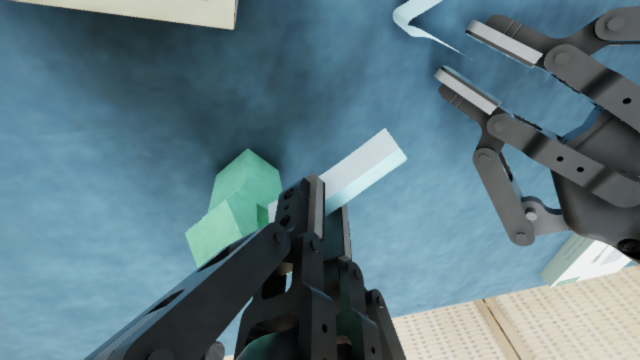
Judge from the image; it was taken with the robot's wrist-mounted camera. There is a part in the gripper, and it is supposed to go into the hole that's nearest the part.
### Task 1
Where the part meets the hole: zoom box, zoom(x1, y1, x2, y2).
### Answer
zoom(200, 70, 390, 260)
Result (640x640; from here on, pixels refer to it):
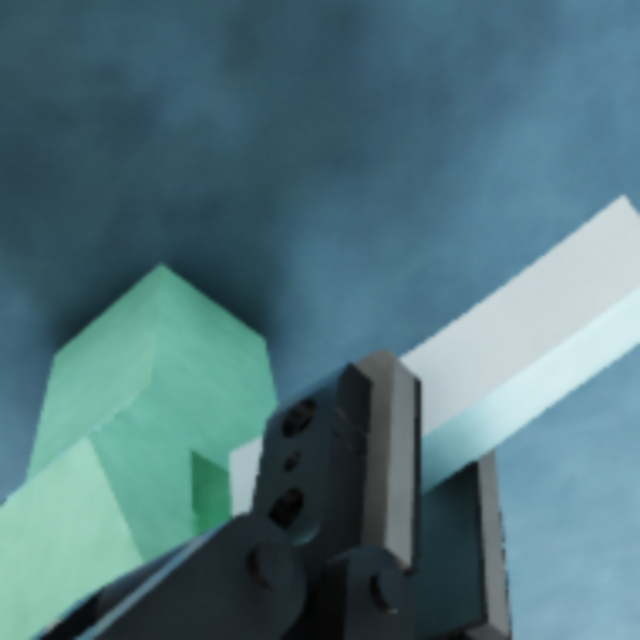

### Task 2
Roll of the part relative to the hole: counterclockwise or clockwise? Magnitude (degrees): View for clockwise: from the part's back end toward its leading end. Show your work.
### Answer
Across its leading end, its midline runs from (231, 493) to (299, 538)
Matched to the hole, that would run from (231, 495) to (299, 535)
So it's rolled about 4° clockwise
Answer: 4 degrees clockwise

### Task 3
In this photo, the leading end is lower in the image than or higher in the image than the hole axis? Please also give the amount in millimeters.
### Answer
3.3 mm lower

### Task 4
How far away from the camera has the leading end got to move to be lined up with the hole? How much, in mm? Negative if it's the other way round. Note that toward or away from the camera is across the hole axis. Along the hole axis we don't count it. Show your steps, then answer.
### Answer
Leading end at (266, 516), hole at (231, 516)
Gap along the axis ≈ 4.2 mm
Pushed straight in, it lands at (248, 529)
Its miss has a component of 6.2 px away from the camera
Scale that way ≈ 3.23 px/mm
Offset = 6.2 / 3.23 = 1.9 mm
Answer: -1.9

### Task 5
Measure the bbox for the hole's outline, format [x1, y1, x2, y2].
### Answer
[190, 448, 274, 586]

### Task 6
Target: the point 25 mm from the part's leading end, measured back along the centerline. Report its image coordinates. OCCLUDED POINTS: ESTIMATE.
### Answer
(381, 434)

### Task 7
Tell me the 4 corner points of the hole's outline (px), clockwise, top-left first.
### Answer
(190, 448), (264, 492), (274, 586), (193, 545)
